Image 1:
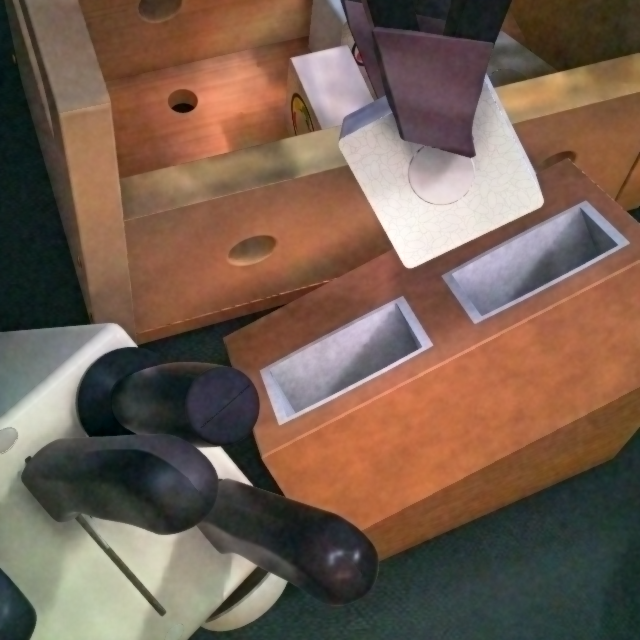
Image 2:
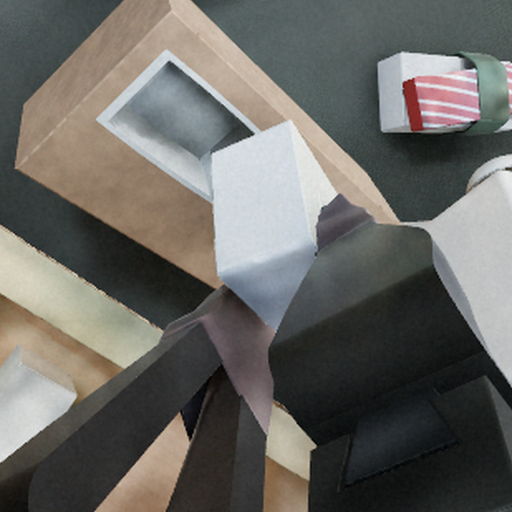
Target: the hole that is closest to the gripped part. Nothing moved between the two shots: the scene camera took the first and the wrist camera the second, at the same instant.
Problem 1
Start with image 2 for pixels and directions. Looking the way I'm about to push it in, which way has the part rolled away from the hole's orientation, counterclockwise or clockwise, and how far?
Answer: Clockwise, 13°.
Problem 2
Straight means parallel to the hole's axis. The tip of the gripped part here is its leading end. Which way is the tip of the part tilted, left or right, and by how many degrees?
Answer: Right, 11 degrees
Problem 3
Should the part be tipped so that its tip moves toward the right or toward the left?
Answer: Its tip should move toward the left.
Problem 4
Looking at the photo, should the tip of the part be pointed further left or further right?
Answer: It should be pointed further left.
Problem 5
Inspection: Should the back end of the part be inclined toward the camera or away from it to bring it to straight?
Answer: The back end should be inclined 8° toward the camera.
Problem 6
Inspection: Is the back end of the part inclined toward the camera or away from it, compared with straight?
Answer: The back end is inclined 8° away from the camera.
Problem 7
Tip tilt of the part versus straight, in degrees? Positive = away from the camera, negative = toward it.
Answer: -8°
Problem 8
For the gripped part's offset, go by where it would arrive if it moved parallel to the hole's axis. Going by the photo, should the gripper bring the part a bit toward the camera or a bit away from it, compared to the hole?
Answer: A bit toward the camera, 5.8 mm.
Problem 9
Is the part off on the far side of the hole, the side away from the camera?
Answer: Yes
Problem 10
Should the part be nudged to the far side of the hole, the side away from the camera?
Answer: No
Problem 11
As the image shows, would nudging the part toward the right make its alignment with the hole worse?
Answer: Yes
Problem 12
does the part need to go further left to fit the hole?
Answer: yes
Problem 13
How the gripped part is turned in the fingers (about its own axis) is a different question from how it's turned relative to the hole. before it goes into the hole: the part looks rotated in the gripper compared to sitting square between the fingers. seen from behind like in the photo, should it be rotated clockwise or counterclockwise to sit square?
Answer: counterclockwise
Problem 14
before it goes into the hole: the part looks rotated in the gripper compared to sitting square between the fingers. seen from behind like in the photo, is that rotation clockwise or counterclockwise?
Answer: clockwise
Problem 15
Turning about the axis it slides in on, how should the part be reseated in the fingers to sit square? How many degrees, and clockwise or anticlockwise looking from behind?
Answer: 8 degrees anticlockwise
